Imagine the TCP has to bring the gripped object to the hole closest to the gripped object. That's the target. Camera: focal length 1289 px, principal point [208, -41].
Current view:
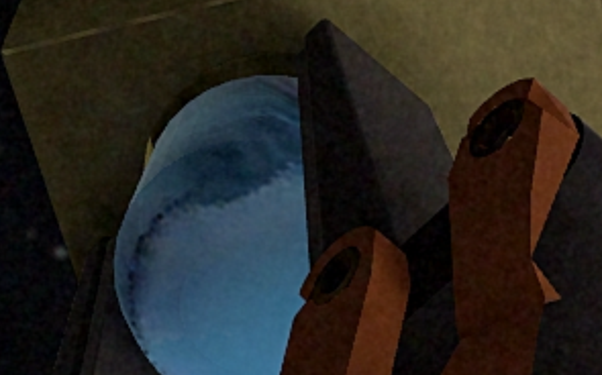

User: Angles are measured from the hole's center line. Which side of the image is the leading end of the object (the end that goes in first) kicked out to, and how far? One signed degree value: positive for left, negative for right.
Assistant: -7°
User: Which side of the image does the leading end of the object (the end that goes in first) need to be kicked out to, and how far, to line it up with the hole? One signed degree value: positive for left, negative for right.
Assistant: 7°
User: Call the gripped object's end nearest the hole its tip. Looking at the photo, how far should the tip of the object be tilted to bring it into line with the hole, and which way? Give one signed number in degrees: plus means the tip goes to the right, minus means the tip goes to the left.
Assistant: -7°
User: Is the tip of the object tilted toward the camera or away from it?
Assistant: away
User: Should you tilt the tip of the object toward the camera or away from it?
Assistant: toward
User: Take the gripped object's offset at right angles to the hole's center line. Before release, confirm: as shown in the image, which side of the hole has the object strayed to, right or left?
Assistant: Left
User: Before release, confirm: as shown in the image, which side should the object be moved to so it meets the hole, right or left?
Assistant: Right
